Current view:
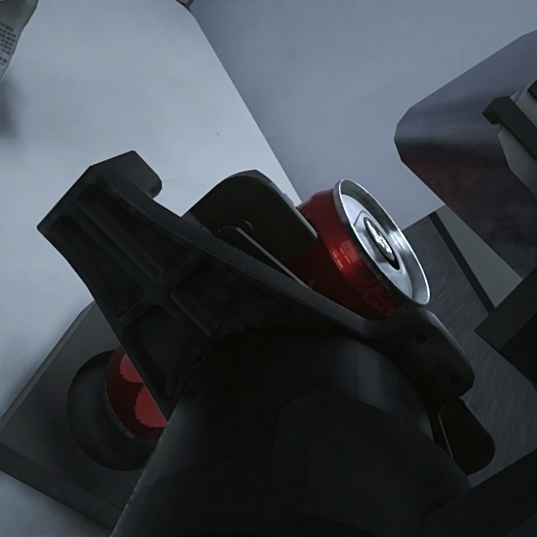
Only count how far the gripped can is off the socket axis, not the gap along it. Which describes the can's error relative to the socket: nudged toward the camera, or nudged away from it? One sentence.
It's nudged away from the camera.
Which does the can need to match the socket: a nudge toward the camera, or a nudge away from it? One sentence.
It needs a nudge toward the camera.
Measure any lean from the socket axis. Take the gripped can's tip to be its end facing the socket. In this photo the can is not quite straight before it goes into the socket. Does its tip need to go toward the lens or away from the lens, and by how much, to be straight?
Away from the lens, 4.4°
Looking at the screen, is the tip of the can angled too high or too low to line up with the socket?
Too low
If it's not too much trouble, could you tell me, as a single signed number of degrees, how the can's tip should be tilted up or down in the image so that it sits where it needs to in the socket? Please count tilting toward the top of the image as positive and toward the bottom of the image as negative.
+2.0°
